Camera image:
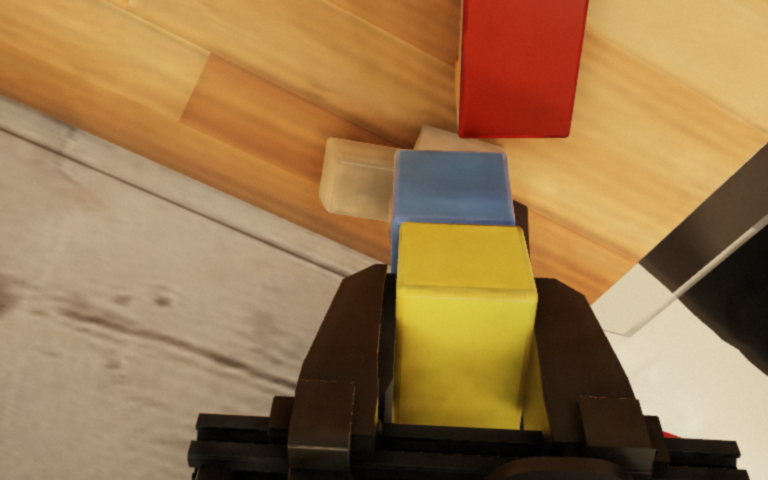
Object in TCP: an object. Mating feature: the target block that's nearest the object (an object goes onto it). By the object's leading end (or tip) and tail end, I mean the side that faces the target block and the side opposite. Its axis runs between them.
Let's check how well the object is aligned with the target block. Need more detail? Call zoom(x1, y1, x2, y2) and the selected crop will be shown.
zoom(270, 90, 650, 470)
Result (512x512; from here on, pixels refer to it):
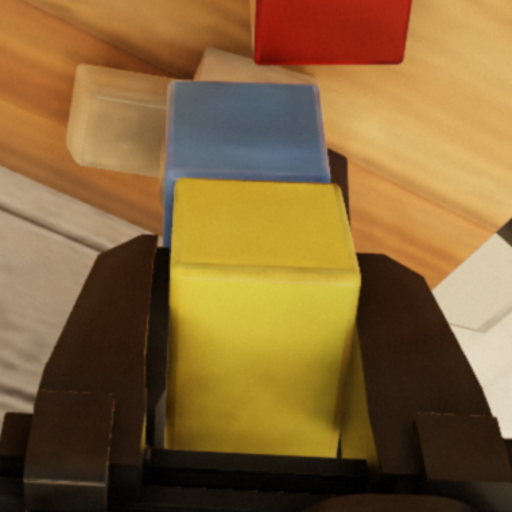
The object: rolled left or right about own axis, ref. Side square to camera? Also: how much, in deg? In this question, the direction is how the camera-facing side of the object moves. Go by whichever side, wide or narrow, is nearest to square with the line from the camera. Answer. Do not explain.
Right, 6°
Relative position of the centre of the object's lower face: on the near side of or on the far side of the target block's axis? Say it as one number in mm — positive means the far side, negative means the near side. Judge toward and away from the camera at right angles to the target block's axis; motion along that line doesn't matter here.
0
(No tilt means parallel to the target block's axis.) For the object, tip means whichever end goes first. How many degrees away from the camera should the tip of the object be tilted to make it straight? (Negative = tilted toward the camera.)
-11°
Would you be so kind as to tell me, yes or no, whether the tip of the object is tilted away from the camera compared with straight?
Yes
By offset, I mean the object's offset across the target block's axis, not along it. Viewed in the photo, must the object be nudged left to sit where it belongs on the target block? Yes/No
Yes
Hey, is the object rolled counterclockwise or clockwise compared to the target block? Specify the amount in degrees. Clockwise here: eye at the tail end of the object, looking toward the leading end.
Counterclockwise, 1°
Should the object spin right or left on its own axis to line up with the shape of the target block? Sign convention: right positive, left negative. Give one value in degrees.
1
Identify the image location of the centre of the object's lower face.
(246, 319)
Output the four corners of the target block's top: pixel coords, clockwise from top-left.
(165, 173), (334, 179), (295, 403), (156, 397)
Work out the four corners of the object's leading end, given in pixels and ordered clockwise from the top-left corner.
(175, 173), (341, 179), (308, 445), (166, 439)
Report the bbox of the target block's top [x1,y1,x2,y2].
[156, 173, 334, 403]
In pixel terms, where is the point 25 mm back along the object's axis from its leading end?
(251, 412)
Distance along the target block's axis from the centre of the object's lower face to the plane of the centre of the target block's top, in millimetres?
5 mm
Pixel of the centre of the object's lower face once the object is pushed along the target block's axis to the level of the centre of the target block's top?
(245, 298)
